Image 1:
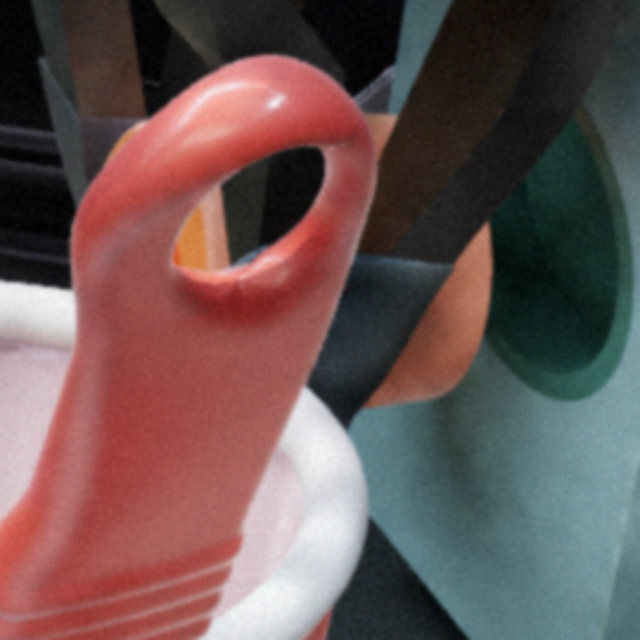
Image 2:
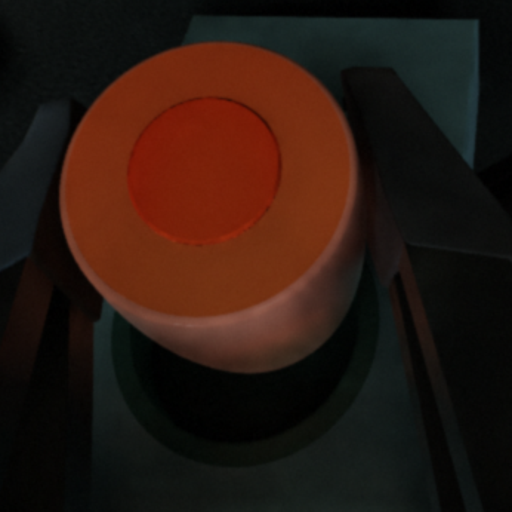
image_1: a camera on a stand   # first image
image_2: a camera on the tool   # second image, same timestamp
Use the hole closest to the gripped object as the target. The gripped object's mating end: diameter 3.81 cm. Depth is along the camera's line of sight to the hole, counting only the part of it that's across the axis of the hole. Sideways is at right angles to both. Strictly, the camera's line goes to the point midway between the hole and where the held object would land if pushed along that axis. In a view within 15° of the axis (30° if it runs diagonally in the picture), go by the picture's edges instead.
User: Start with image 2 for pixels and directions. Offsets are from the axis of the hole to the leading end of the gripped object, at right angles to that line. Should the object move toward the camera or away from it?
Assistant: toward
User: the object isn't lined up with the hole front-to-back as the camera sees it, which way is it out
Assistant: back, away from the camera
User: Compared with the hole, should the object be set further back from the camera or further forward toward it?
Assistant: Further forward
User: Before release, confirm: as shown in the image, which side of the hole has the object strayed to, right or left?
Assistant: Right
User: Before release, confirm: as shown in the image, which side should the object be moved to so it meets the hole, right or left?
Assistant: Left
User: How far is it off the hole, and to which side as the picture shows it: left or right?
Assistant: 6.3 mm to the right
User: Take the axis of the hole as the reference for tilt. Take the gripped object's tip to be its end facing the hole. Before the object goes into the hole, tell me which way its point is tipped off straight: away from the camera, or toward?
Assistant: Away
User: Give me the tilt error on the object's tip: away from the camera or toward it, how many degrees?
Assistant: Away from the camera, 12°
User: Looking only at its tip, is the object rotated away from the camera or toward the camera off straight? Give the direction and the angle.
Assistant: Away from the camera, 12°
